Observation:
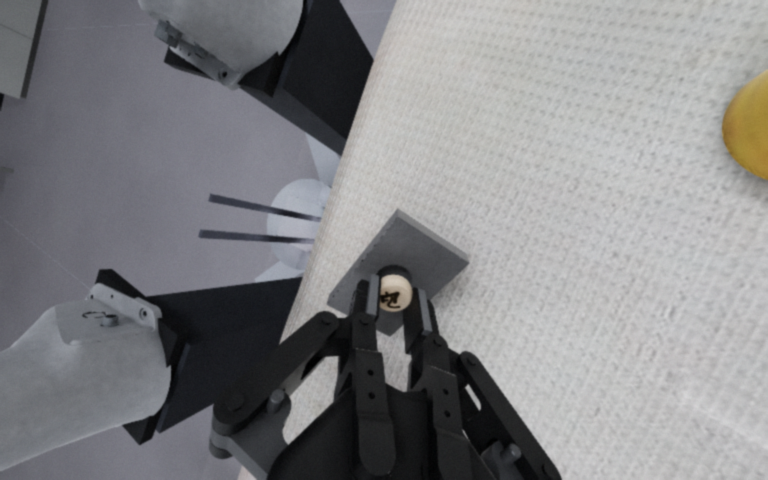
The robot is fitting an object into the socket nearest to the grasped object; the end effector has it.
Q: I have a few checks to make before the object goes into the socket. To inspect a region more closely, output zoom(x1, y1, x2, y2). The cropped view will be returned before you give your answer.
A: zoom(350, 240, 450, 340)
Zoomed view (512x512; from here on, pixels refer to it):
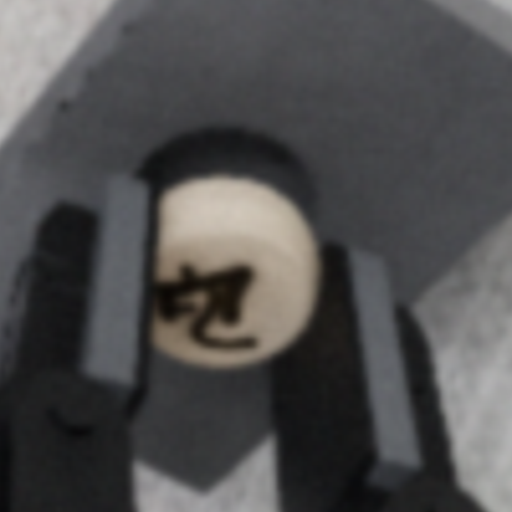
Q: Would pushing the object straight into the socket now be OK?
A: No. Shift the object 3 mm farther from the camera. Then guide it straight in.
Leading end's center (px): x=220, y=244
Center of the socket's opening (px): x=224, y=204
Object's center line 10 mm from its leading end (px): x=221, y=296
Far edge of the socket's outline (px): x=222, y=275
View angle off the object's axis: 40°
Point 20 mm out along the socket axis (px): x=222, y=304
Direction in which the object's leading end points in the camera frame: [0.02, -0.50, 0.86]
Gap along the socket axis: 12 mm
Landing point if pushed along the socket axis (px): x=221, y=189
